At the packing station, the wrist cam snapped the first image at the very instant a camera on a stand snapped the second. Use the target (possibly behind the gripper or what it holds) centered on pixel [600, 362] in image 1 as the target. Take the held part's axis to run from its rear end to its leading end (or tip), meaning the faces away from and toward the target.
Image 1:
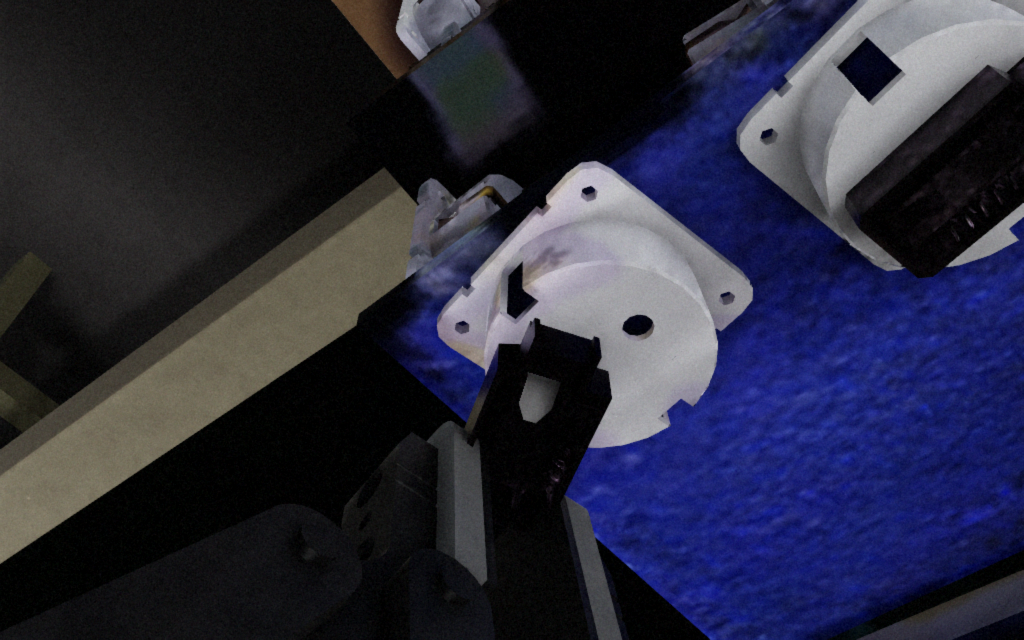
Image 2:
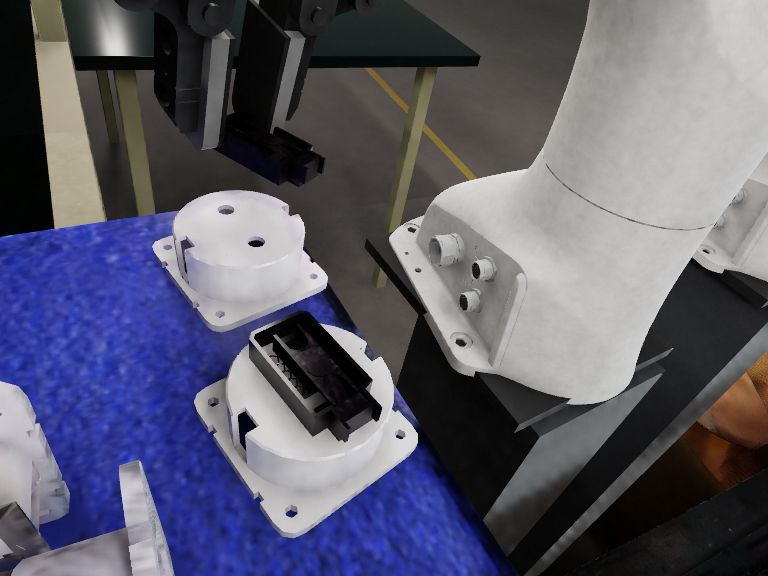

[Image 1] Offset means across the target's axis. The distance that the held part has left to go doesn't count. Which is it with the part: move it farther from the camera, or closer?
Move it farther from the camera, 4.4 mm.

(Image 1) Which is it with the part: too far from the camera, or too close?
Too close to the camera, 4.4 mm.

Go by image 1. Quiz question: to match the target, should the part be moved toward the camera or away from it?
Away from it

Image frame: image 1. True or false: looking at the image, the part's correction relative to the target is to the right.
True

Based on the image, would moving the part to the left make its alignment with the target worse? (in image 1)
Yes

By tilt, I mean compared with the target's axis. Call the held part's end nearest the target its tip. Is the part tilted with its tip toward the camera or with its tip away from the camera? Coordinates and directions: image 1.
It's tilted 4° with its tip away from the camera.

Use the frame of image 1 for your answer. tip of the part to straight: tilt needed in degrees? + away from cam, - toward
-4°
